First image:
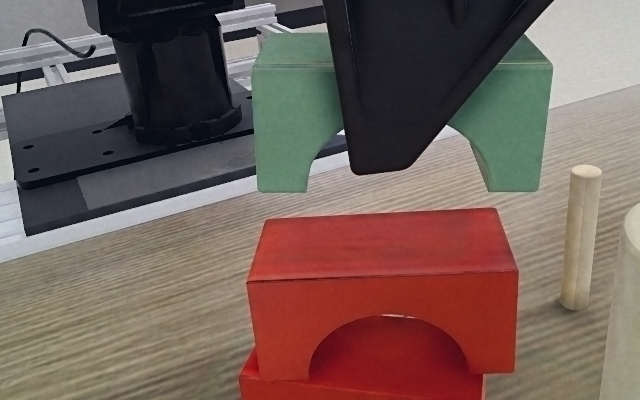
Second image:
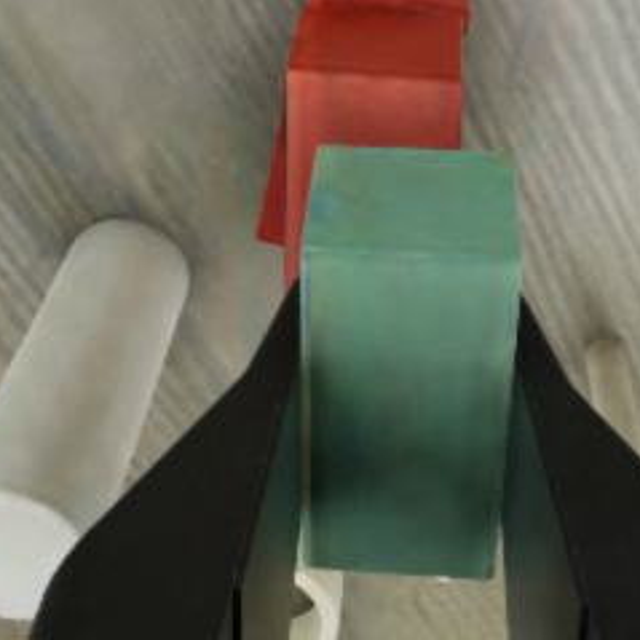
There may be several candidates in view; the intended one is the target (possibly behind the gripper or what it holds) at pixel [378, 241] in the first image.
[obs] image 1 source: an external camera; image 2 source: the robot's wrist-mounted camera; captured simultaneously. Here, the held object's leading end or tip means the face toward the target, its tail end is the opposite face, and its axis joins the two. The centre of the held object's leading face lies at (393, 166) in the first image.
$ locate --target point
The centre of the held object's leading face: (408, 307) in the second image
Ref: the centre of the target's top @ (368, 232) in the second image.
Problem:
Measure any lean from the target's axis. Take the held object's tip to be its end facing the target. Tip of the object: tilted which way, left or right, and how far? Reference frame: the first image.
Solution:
3° to the left

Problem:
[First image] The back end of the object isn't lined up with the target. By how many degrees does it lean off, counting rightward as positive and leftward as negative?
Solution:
+3°

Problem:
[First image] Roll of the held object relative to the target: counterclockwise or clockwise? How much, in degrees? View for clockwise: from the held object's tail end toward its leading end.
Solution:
0°

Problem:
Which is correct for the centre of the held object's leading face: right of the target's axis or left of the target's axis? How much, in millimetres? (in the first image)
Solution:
right, 4.3 mm

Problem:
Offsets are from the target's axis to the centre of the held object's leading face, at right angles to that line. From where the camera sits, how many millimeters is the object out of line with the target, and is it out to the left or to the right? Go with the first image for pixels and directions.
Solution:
4.3 mm, to the right

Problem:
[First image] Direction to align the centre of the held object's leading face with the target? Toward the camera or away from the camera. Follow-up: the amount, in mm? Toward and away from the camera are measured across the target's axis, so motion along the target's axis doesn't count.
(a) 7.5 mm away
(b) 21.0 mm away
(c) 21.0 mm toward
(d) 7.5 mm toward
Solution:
d

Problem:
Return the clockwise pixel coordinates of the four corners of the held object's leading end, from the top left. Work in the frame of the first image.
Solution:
(272, 143), (511, 141), (539, 193), (257, 194)

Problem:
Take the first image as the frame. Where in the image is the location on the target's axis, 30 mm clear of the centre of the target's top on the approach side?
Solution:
(372, 122)

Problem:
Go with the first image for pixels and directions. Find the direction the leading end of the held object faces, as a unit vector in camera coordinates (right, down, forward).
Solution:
[0.03, 0.89, 0.45]

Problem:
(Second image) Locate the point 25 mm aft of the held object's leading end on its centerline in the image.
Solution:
(404, 412)

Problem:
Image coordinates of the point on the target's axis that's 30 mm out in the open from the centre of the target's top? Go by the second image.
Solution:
(357, 332)

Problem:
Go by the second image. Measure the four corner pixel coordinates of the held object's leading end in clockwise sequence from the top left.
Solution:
(317, 142), (514, 150), (489, 454), (317, 443)

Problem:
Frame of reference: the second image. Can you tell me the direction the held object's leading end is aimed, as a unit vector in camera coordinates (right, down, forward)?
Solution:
[0.09, -0.47, 0.88]

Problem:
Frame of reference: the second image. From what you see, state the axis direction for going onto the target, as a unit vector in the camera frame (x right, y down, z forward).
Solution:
[0.10, -0.42, 0.90]

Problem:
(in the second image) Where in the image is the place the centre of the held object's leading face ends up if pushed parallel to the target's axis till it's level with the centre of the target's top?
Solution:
(411, 256)

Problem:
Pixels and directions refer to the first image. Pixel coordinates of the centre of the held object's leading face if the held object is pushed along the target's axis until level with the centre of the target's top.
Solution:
(396, 225)

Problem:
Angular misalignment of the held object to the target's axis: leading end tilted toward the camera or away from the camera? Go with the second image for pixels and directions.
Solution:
toward

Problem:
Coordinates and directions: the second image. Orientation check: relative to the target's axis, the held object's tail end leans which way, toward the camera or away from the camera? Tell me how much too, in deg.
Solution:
away, 3°
